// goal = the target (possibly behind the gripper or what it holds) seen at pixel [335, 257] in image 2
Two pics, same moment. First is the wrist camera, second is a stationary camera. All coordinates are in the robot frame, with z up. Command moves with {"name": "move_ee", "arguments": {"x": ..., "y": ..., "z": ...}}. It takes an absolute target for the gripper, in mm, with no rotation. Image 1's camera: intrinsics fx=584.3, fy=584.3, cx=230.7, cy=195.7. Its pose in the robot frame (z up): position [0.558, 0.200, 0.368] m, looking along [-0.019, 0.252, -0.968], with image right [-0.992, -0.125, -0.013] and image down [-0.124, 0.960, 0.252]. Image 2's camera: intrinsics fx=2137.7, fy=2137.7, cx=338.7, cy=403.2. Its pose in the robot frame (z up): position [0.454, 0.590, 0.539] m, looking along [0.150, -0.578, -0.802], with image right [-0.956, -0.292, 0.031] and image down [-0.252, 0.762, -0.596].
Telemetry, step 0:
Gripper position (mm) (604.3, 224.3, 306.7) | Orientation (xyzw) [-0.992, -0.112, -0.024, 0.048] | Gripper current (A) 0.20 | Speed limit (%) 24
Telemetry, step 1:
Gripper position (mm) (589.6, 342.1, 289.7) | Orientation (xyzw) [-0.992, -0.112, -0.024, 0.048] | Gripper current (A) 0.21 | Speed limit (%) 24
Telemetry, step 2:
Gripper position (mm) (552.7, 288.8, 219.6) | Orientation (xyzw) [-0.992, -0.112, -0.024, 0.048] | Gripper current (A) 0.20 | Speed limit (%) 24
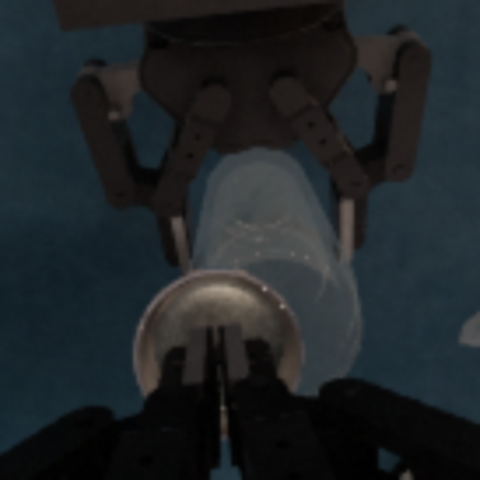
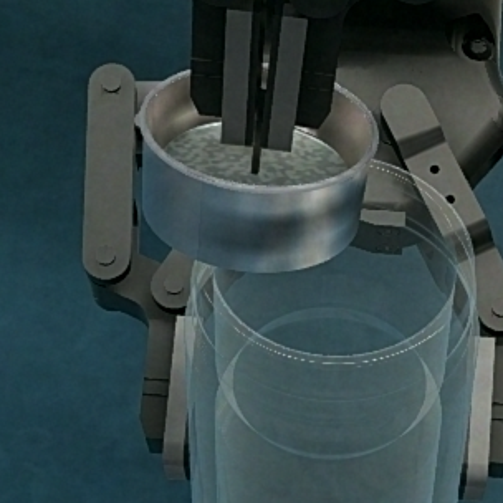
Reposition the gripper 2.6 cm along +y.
{"name": "move_ee", "arguments": {"x": 552.7, "y": 314.8, "z": 219.6}}
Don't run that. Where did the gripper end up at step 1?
(589.6, 342.1, 289.7)
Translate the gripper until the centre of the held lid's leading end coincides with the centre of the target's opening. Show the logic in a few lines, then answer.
Now at (552.7, 288.8, 219.6)
Move by (-19.4, 0.1, -8.7)
x: 552.7 - 19.4 = 533.3
y: 288.8 + 0.1 = 288.9
z: 219.6 - 8.7 = 210.9
=> {"name": "move_ee", "arguments": {"x": 533.3, "y": 288.9, "z": 210.9}}
